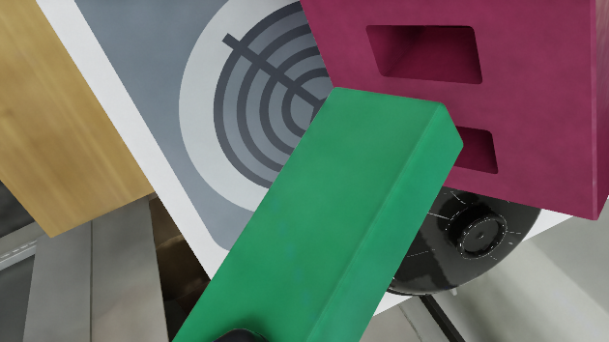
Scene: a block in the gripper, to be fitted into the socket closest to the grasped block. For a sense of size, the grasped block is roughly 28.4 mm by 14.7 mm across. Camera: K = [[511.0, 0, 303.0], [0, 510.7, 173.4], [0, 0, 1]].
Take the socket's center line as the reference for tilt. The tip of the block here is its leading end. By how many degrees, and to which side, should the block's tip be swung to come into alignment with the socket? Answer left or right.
8 degrees, right

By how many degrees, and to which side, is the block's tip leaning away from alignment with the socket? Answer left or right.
8 degrees, left

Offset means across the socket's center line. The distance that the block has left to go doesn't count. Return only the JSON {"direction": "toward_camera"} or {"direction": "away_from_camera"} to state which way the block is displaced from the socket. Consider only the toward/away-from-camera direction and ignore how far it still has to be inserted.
{"direction": "toward_camera"}

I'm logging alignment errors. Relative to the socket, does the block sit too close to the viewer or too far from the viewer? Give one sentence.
It sits too close to the viewer.

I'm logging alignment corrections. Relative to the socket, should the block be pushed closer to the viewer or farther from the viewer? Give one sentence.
It should be pushed farther from the viewer.

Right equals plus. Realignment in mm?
-4.3 mm

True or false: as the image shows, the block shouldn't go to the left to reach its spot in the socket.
False

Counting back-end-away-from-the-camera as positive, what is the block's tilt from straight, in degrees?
12 degrees
